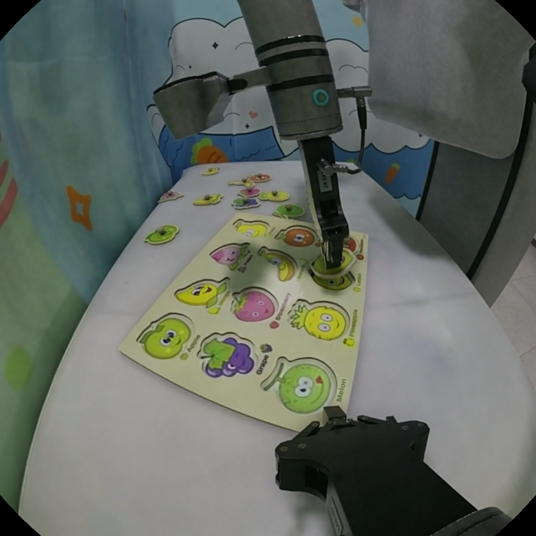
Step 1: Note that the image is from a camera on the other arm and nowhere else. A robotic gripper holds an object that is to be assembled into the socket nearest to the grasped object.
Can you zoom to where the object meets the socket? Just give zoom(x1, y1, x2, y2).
zoom(270, 220, 370, 320)
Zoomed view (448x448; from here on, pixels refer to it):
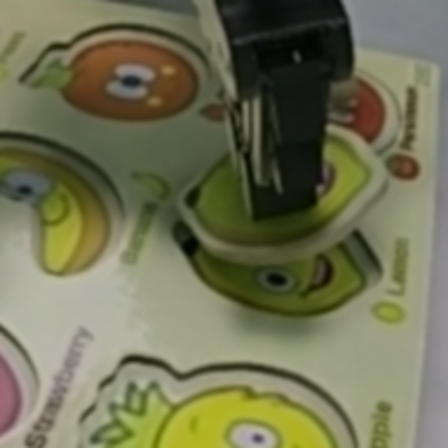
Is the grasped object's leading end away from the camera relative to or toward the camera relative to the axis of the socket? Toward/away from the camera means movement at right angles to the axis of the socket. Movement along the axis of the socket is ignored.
away
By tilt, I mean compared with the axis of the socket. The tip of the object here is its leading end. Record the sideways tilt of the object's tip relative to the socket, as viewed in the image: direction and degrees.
Right, 24°
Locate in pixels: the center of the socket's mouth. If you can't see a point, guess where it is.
(278, 249)
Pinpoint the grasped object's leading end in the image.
(283, 195)
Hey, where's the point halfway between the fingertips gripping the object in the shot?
(275, 186)
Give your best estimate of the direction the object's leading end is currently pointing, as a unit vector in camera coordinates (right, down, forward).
[0.45, 0.68, 0.58]
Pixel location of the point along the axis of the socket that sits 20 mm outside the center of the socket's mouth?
(289, 191)
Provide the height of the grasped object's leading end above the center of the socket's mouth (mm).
16.3
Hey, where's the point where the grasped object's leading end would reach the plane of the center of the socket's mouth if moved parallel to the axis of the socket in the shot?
(274, 242)
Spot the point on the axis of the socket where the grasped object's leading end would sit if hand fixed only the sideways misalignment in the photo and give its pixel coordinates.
(287, 202)
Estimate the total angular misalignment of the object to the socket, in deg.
25
